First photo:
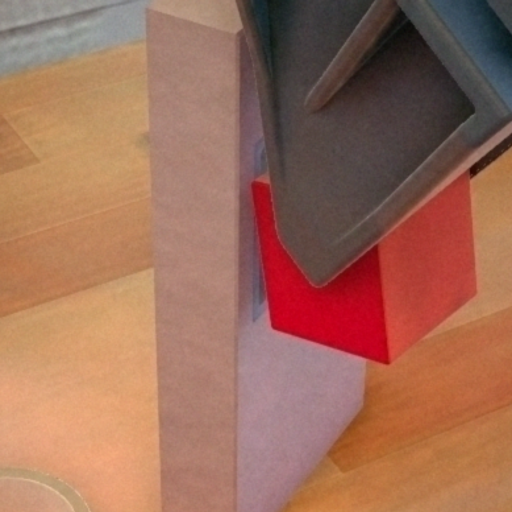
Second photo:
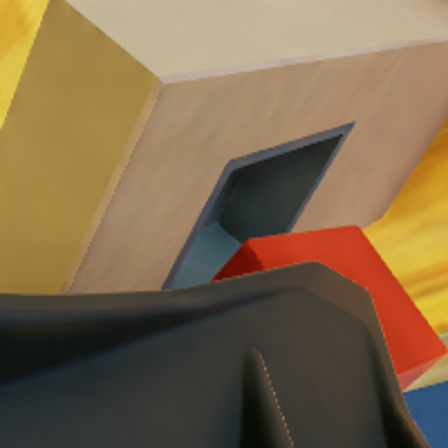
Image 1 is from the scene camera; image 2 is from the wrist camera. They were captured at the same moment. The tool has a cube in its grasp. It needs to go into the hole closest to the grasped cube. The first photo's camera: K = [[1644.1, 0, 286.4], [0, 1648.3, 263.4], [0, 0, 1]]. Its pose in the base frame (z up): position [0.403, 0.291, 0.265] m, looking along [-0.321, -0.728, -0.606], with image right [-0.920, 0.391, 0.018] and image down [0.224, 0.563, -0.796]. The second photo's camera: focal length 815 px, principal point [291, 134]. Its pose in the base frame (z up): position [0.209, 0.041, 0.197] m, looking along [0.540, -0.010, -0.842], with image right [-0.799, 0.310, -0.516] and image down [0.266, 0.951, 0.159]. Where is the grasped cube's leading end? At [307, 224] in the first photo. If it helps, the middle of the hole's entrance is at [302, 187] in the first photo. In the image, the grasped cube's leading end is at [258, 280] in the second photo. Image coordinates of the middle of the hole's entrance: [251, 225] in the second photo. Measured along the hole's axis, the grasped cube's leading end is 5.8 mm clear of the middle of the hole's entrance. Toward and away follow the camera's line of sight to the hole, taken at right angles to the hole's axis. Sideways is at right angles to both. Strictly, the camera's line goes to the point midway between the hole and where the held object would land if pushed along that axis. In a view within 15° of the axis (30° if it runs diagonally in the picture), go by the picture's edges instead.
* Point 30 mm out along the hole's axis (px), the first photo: [444, 234]
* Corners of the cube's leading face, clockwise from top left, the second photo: [245, 237], [357, 222], [268, 313], [151, 344]
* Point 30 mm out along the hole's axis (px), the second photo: [385, 342]
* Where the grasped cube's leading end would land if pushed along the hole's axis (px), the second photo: [235, 259]
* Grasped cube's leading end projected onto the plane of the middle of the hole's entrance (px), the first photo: [281, 215]

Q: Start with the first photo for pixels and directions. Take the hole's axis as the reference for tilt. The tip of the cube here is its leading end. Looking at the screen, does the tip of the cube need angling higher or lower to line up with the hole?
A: Higher

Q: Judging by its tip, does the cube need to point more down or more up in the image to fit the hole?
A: up

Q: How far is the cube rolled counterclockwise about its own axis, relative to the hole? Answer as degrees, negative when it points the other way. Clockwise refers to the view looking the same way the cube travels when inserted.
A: -2.4

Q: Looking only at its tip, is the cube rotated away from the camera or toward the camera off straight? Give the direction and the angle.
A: Away from the camera, 14.7°

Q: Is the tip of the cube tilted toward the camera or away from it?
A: away

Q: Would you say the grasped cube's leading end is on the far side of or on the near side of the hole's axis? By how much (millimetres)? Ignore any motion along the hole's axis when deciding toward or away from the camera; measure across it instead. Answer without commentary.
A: Near side, 5.9 mm

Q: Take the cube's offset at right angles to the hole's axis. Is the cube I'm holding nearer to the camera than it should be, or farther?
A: It's nearer than it should be.
